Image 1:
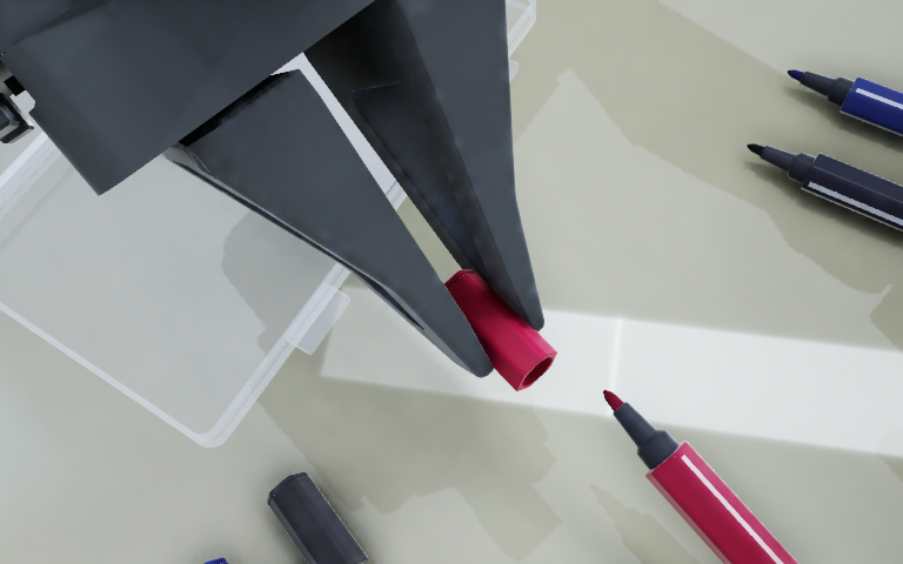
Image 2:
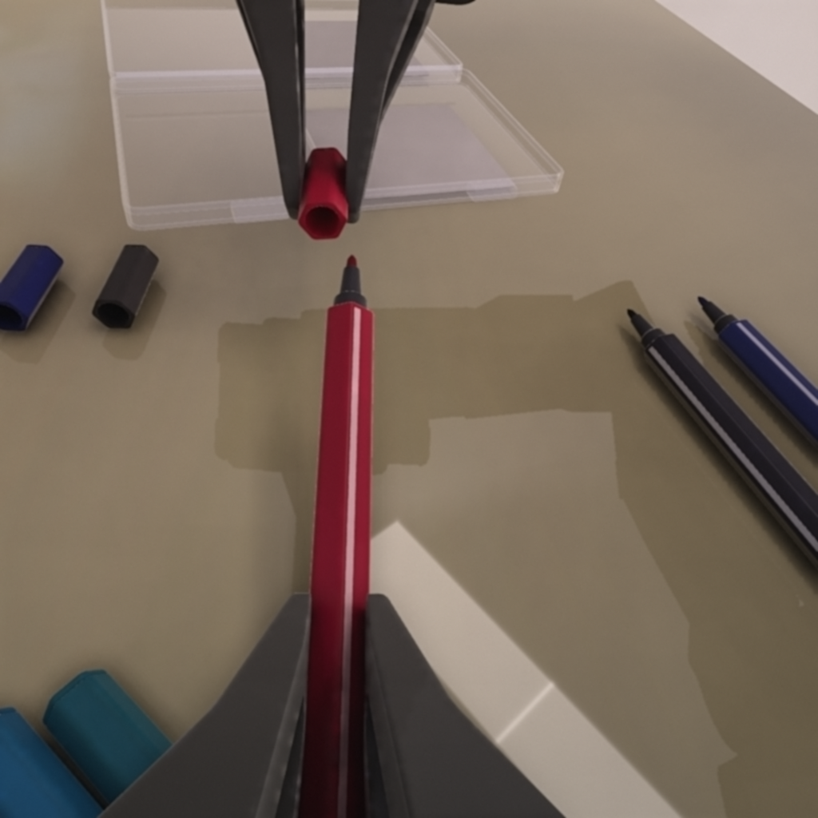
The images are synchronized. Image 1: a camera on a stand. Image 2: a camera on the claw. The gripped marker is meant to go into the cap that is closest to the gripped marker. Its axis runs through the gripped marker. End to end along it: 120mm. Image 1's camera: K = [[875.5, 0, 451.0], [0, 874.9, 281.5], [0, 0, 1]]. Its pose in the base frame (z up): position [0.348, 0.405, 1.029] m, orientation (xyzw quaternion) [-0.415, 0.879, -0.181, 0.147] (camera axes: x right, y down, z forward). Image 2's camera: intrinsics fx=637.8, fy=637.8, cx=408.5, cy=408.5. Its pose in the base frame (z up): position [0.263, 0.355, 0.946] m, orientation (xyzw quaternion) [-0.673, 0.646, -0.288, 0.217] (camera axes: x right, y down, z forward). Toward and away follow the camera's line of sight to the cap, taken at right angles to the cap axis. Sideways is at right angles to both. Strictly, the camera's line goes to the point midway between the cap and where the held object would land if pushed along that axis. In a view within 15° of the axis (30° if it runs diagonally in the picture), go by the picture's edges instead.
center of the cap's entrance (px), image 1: [537, 372]
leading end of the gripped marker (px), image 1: [603, 390]
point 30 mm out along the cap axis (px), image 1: [645, 482]
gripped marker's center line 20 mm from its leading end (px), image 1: [673, 467]
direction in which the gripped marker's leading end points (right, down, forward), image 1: [-0.65, -0.73, 0.19]
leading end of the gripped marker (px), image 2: [352, 254]
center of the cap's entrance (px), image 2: [322, 221]
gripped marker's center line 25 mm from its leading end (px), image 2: [348, 346]
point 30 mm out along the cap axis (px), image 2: [315, 305]
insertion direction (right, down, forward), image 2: [-0.04, -0.76, 0.64]
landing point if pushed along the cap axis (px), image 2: [352, 225]
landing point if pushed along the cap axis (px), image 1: [563, 350]
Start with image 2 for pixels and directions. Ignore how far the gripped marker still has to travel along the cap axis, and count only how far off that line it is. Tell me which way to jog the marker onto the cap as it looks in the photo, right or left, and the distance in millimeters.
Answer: Left, 7 millimeters
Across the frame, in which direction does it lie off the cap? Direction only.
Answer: right
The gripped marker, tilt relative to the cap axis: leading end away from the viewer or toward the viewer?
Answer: toward
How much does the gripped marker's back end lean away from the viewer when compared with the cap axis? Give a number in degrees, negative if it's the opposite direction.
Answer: 11
